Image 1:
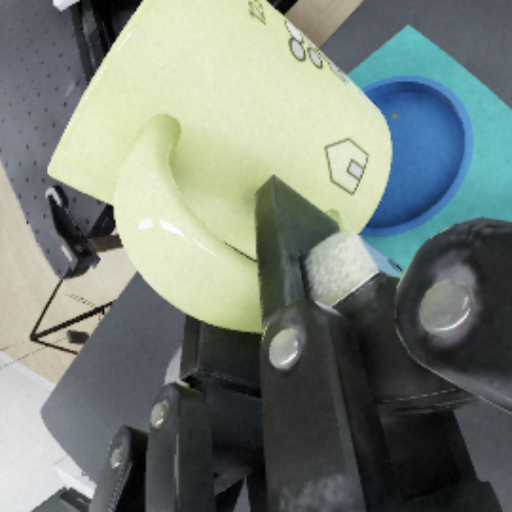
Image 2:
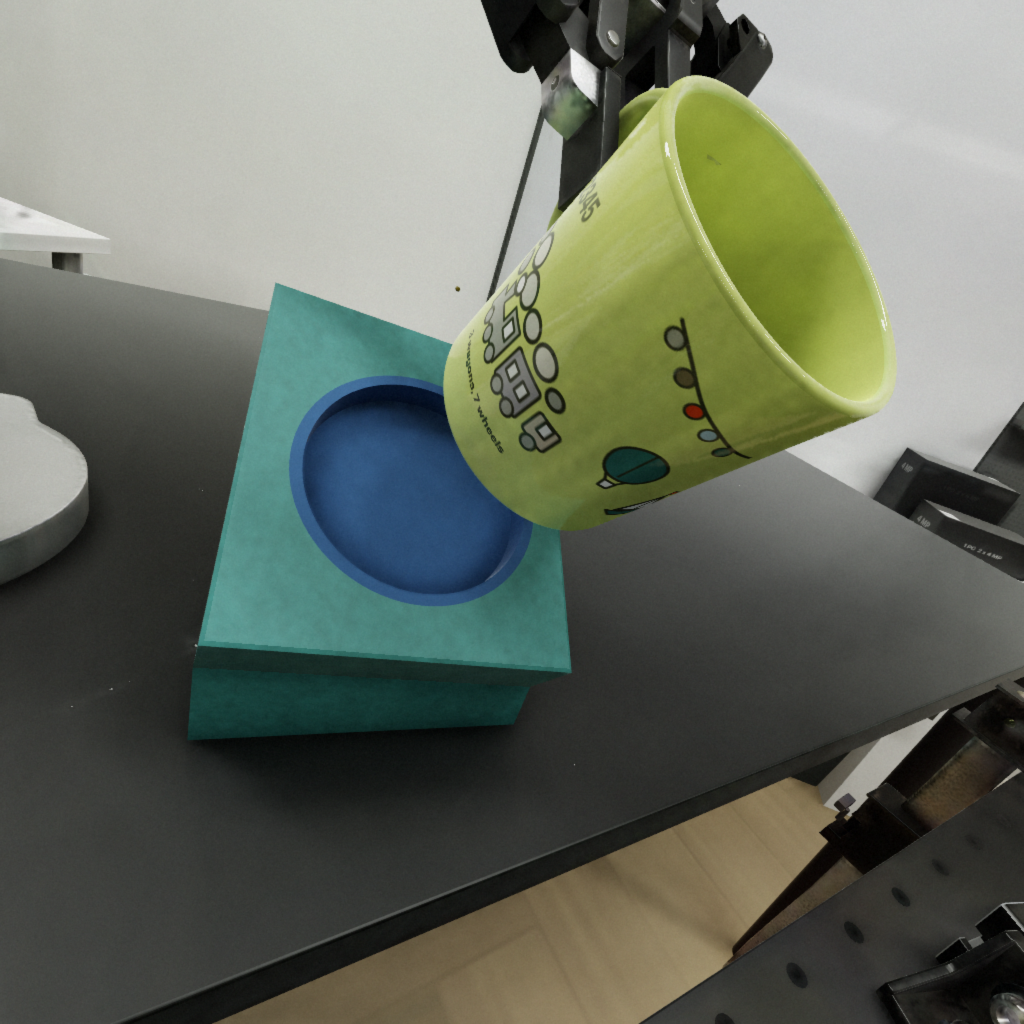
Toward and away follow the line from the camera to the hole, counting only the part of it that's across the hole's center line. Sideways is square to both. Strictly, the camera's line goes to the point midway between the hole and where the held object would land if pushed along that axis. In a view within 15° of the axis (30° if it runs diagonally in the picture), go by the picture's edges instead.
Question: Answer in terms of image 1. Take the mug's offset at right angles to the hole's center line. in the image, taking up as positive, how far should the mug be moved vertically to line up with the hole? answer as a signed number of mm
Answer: +34.1 mm
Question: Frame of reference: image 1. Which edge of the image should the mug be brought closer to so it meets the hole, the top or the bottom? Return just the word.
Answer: top
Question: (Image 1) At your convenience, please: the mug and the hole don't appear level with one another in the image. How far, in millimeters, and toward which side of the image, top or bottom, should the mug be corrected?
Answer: Toward the top, 34.1 mm
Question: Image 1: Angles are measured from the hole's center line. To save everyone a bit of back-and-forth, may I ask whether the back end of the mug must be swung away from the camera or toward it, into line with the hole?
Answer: Toward
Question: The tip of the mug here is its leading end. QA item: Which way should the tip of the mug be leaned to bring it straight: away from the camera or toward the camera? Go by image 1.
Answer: The tip should be leaned 7.1° away from the camera.
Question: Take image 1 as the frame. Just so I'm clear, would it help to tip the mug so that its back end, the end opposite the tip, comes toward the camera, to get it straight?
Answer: Yes
